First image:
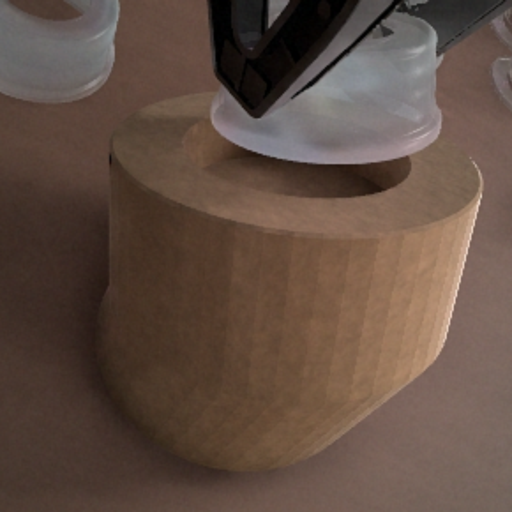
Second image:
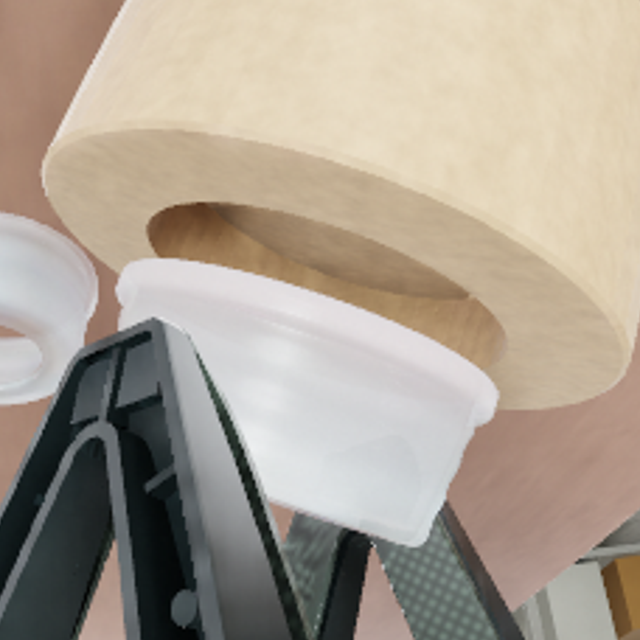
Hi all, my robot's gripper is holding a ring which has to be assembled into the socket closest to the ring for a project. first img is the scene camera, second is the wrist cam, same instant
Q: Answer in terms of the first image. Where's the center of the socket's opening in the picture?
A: (297, 149)
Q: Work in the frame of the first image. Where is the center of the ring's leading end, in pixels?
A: (325, 119)
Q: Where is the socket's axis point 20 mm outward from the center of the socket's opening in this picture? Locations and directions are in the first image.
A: (310, 48)
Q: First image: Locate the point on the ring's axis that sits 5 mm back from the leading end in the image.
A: (326, 94)
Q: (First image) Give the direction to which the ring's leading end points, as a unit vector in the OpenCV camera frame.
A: [-0.03, 0.85, 0.52]
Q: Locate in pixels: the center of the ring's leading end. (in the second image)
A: (308, 339)
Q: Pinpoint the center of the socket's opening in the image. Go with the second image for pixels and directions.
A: (323, 299)
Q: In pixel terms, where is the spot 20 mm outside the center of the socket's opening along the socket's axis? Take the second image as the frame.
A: (266, 455)
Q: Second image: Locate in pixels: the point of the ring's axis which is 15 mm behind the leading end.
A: (264, 465)
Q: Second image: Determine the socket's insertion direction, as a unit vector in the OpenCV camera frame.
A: [0.34, -0.87, 0.35]
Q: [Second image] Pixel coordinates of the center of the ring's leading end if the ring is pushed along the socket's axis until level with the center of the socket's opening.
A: (327, 287)
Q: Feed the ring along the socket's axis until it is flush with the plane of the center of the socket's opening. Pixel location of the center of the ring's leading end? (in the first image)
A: (320, 151)
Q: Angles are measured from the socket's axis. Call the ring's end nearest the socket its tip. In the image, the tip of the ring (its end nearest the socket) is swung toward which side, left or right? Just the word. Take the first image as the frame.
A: right
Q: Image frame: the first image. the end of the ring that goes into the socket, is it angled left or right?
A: right
